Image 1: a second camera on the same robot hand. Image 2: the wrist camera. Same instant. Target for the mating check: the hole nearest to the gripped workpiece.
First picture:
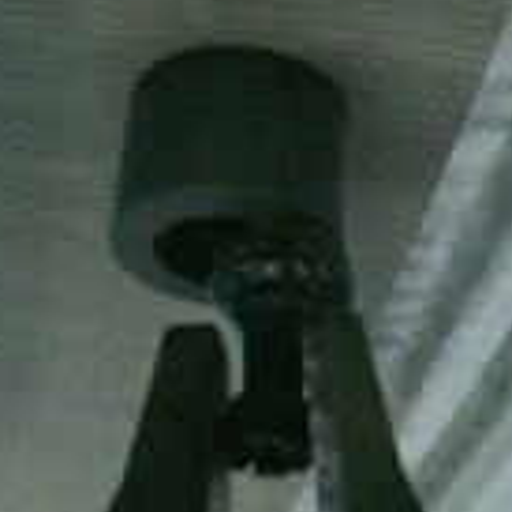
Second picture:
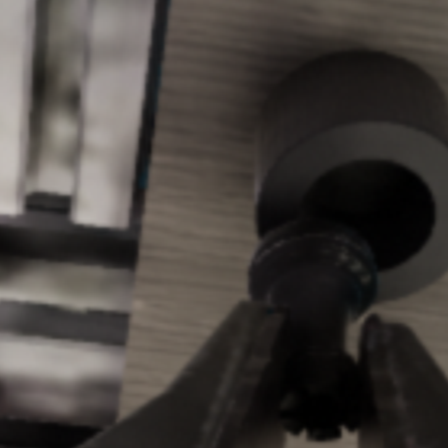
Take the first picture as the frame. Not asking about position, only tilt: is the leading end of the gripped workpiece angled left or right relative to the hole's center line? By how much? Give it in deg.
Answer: 1° right

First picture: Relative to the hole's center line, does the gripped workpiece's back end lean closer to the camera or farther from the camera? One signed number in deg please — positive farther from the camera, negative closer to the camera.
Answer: -6

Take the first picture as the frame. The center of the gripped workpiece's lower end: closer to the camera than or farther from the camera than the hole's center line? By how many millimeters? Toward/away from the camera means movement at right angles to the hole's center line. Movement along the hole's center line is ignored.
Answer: 5.7 mm closer
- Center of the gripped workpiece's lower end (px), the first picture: [284, 264]
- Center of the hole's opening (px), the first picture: [226, 254]
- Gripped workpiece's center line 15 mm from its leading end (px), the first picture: [275, 367]
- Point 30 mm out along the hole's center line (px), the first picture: [205, 470]
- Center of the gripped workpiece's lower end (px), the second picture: [310, 264]
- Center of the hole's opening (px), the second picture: [366, 218]
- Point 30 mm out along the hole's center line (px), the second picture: [389, 356]
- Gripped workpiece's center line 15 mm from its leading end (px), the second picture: [317, 340]
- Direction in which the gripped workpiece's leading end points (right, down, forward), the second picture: [-0.01, -0.64, 0.76]
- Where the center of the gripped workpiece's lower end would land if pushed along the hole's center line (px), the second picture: [309, 248]
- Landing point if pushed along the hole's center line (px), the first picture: [286, 236]
